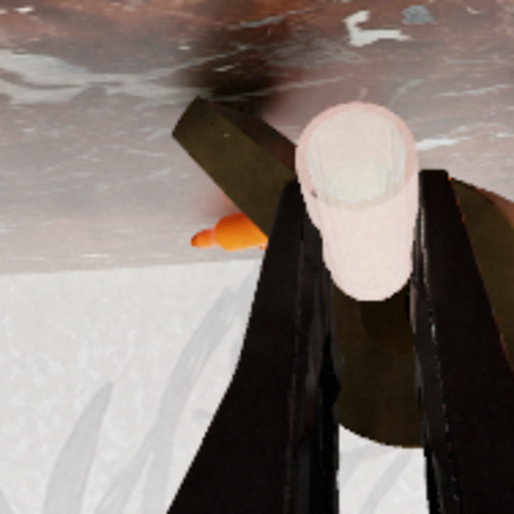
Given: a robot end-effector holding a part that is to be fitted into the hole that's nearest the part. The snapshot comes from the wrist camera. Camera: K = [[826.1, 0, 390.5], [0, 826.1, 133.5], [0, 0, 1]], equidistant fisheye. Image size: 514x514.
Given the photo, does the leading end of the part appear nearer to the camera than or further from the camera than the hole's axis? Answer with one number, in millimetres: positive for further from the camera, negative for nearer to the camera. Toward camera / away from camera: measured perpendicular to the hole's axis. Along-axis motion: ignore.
+1.5
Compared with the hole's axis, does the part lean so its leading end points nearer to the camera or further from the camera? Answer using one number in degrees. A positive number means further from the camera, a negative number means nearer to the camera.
+20.6
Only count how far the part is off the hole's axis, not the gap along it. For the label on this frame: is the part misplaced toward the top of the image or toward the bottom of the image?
Top
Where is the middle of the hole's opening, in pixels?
x=402, y=310
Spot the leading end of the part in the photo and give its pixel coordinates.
x=370, y=257
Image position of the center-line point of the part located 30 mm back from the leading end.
x=358, y=175
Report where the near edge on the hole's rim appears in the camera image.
x=447, y=309
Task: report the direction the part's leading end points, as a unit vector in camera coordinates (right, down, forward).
[0.03, 0.47, 0.88]
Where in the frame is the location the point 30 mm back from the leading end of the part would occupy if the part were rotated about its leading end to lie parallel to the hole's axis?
x=275, y=252
